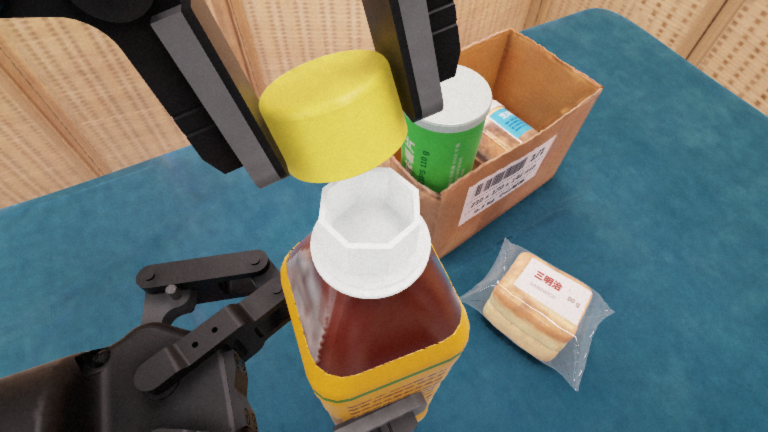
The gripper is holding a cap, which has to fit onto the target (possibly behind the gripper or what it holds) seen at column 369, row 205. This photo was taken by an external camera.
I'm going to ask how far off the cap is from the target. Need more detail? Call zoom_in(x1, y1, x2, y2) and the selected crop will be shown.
zoom_in(220, 0, 540, 320)
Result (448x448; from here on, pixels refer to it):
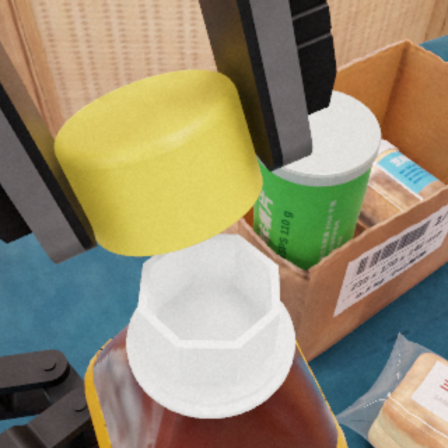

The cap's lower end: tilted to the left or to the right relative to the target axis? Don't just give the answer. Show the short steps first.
Lower end at [176, 201]
10 mm back along its center line: [157, 150]
If it were straight, that would be at [172, 158]
The difference has a component of 15.6 px to the left
At about 6.16 px/mm, that's 15.6 / 6.16 = 2.5 mm
Its tail end leans asin(2.5 / 10) = 14° that way, so its lower end points to the right
Answer: right

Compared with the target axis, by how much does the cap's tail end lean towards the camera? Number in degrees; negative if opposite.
-17

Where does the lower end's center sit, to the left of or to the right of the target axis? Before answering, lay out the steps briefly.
Lower end at [176, 201], target at [209, 287]
Gap along the axis ≈ 6.4 mm
Pushed straight on, it lands at [179, 226]
Its miss has a component of 26.9 px to the left
Scale that way ≈ 5.63 px/mm
Offset = 26.9 / 5.63 = 4.8 mm
Answer: left

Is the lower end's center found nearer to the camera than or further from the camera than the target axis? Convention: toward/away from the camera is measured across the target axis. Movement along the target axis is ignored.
further

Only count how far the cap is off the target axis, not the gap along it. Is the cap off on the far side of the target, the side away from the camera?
Yes
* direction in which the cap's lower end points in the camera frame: [0.27, 0.74, 0.62]
